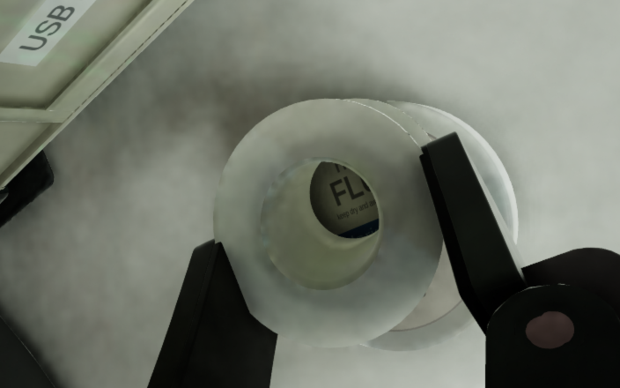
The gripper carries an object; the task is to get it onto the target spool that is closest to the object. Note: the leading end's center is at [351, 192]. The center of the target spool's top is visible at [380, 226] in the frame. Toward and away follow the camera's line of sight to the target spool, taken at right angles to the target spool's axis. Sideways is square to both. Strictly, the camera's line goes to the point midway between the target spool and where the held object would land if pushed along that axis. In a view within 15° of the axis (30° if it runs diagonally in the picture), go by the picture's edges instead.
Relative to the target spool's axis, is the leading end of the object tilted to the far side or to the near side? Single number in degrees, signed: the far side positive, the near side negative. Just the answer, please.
6

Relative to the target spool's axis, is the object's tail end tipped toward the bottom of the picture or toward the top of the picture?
down

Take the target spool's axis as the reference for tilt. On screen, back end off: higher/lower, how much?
Lower, 4°

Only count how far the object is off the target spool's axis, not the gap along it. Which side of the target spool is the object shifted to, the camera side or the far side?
The far side, 1 mm.
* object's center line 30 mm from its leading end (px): [318, 215]
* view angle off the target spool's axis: 19°
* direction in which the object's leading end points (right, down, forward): [0.35, -0.02, 0.94]
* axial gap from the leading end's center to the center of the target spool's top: 4 mm
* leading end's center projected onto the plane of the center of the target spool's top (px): [357, 190]
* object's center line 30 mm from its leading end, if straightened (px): [299, 213]
